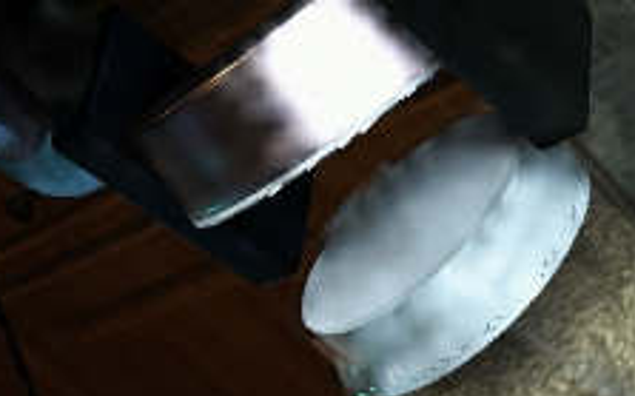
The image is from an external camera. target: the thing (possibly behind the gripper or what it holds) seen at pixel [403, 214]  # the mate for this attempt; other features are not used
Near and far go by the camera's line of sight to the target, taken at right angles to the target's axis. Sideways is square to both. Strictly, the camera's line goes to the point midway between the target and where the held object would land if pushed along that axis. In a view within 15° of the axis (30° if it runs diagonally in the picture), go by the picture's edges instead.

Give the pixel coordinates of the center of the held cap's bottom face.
[341, 121]

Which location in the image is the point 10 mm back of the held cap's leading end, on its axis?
[293, 53]

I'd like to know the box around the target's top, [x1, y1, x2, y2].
[286, 94, 531, 337]

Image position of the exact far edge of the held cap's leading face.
[324, 111]

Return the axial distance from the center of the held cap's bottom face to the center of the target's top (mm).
11.3

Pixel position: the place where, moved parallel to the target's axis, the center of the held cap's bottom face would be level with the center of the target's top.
[401, 183]

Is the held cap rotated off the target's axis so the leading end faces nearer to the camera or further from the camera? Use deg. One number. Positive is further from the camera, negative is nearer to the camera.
-11

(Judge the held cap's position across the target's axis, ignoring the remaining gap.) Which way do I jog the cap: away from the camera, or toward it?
toward

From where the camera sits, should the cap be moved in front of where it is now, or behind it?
in front

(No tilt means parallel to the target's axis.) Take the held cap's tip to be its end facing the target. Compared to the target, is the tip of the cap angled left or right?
Left.

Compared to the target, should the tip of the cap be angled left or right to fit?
Right.
